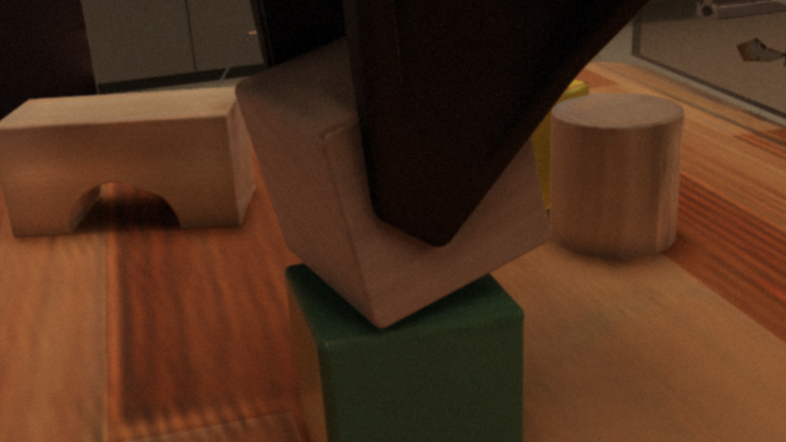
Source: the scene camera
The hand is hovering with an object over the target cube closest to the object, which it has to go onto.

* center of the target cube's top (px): (396, 284)
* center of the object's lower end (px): (413, 247)
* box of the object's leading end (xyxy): [288, 179, 553, 333]
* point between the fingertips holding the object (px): (357, 192)
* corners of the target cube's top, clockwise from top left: (281, 263), (459, 234), (528, 309), (317, 346)
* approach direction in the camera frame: [0.08, 0.91, 0.40]
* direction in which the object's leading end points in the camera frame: [0.25, 0.83, 0.50]
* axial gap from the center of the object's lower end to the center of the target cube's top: 3.9 mm
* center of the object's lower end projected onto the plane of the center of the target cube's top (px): (414, 271)
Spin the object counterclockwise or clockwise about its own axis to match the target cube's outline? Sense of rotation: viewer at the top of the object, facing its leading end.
clockwise
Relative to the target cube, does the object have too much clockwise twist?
No.
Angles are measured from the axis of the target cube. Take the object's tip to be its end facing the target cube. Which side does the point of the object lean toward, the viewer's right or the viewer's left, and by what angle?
The viewer's right, 10.0°
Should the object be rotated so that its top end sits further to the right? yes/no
yes
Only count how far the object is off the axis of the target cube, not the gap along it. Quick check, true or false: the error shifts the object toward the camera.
False
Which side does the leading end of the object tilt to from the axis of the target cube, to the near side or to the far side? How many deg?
far side, 7.5°
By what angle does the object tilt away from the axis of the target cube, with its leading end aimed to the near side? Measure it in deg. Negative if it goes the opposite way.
-7.5
